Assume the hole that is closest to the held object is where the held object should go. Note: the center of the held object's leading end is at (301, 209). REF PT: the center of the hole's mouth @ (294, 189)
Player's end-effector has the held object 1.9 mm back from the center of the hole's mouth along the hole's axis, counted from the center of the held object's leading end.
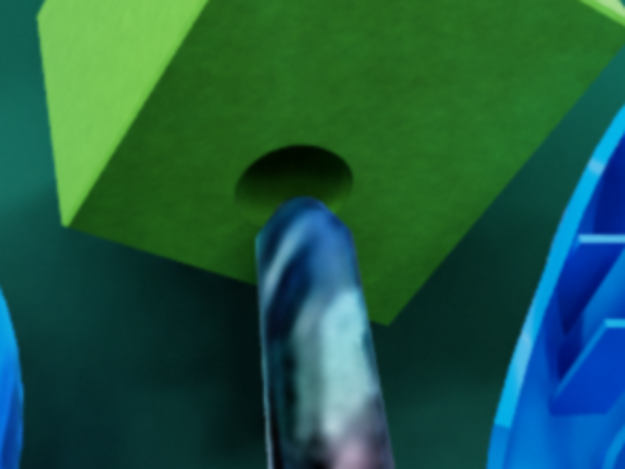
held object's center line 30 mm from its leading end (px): (323, 397)
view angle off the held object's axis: 43 degrees
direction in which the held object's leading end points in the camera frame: [-0.11, -0.69, 0.71]
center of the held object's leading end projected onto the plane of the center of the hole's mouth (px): (297, 200)
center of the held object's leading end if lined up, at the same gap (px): (297, 199)
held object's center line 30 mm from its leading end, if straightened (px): (364, 385)

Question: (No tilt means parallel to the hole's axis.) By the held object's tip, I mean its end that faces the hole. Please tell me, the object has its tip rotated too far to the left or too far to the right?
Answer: Too far to the right.

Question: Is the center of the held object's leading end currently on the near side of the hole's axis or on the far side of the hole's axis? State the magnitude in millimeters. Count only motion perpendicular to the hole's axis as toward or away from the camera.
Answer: far side, 1.9 mm

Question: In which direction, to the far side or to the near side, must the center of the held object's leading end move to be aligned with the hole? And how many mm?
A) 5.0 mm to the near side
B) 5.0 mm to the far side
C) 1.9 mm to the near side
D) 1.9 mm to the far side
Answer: C
